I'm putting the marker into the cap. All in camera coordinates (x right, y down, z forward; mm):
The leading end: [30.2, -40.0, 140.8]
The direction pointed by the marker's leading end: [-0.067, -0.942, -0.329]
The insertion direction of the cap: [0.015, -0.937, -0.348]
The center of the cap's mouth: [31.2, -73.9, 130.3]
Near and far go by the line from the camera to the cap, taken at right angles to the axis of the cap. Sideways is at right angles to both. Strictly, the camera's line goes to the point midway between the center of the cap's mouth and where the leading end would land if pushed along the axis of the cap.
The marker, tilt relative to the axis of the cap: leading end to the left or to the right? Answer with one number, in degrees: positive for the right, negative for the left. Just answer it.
-5
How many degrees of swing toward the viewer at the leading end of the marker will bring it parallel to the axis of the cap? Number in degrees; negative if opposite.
0
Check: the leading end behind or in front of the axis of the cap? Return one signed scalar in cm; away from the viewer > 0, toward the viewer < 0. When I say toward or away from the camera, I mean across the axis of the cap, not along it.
-0.20
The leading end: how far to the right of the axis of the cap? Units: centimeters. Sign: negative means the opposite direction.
-0.01
